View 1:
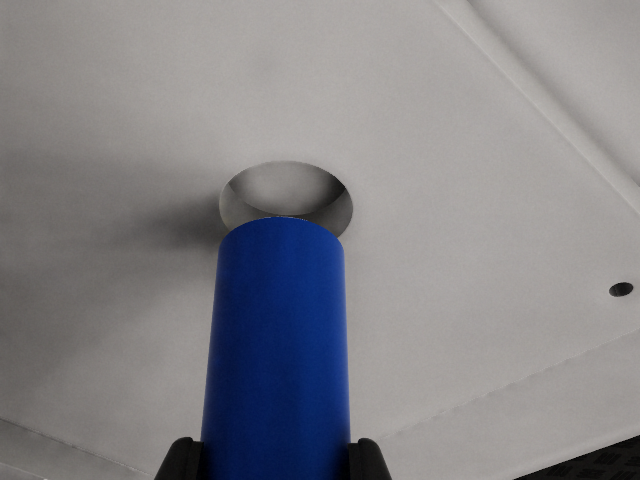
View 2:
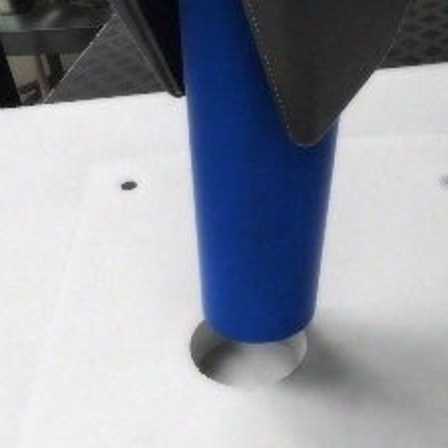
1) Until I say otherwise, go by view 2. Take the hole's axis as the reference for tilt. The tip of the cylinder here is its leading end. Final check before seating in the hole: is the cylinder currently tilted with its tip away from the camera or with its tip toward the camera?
It is tilted with its tip 2.6° toward the camera.
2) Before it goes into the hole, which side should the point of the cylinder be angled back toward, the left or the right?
It should be angled back toward the right.
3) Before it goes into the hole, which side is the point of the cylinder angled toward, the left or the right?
It's angled toward the left.
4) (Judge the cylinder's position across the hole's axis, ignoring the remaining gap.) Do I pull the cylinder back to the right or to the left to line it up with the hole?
left
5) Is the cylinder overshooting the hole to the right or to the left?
right
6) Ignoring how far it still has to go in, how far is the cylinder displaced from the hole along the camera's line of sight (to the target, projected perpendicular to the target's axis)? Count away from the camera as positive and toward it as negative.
+1.1 mm
